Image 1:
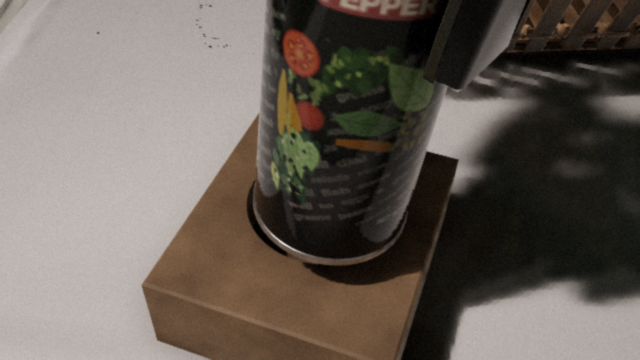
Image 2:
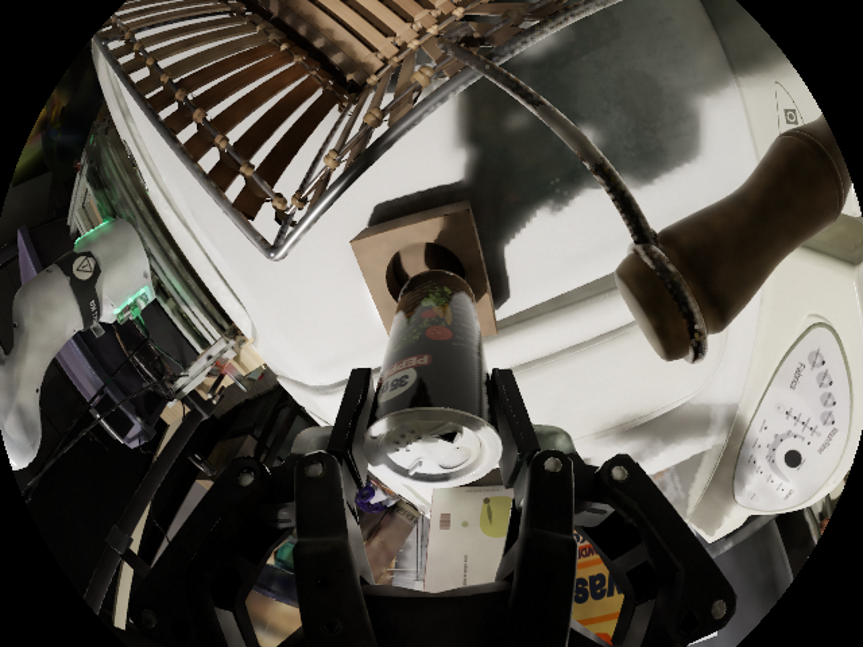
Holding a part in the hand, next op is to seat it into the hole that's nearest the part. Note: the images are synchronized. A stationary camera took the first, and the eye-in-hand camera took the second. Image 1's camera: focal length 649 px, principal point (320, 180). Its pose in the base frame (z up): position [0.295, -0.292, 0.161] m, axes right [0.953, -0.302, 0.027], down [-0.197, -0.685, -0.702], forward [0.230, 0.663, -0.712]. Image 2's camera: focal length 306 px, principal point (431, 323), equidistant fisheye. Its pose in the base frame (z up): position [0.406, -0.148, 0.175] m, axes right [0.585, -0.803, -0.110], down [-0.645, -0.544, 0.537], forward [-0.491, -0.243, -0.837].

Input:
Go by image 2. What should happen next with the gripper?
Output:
Tilt the part's rear end 4.2 deg to the left and 2.7 deg further from the camera, pivoting on its leading end. Shift the part 9.0 mm to the left and 6.6 mm nearer to the camera. Then push it straight in.
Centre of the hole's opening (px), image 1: (324, 202)
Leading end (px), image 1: (329, 203)
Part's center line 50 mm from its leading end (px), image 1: (359, 44)
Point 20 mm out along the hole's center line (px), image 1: (326, 151)
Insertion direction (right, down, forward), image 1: [-0.03, 0.70, 0.71]
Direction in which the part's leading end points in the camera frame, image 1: [-0.11, 0.68, 0.72]
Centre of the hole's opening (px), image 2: (425, 280)
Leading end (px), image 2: (436, 305)
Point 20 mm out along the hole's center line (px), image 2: (420, 297)
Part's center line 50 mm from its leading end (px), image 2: (434, 365)
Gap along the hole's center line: 11.7 mm
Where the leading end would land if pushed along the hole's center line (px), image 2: (438, 295)
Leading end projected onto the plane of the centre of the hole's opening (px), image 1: (328, 232)

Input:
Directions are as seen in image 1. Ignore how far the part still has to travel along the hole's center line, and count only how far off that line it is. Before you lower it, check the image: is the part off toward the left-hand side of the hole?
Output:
No

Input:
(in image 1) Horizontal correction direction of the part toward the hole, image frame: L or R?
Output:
L
